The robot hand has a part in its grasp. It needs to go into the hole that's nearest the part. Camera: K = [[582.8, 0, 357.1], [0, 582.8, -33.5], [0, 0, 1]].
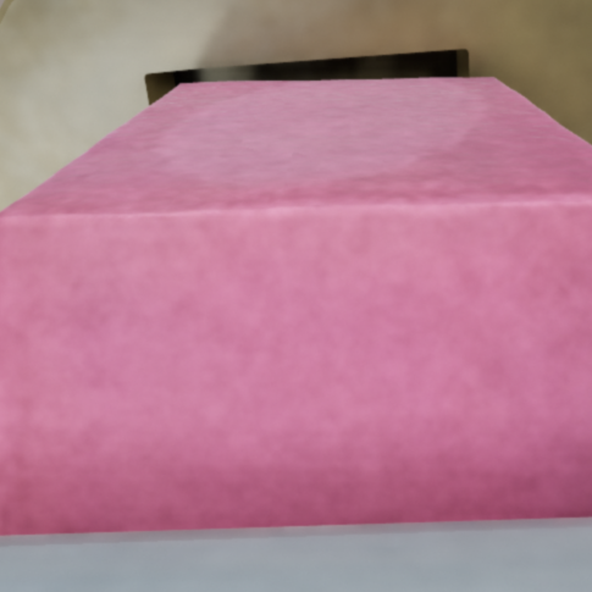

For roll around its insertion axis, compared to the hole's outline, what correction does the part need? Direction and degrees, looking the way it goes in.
Counterclockwise 4.0°

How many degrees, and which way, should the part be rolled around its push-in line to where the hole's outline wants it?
4.0° counterclockwise.

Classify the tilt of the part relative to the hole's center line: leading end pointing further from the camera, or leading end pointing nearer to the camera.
further

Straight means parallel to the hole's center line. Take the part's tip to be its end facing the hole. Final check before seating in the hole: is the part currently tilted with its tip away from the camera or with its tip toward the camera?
It is tilted with its tip 14.8° away from the camera.
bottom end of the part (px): (339, 238)
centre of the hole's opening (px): (319, 203)
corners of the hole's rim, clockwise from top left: (141, 72), (468, 48), (477, 319), (190, 337)
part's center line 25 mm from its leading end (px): (337, 318)
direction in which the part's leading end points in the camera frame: [-0.02, 0.01, 1.00]
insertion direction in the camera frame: [0.00, -0.25, 0.97]
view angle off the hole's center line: 36.5°
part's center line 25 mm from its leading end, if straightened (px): (333, 359)
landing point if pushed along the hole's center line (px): (340, 204)
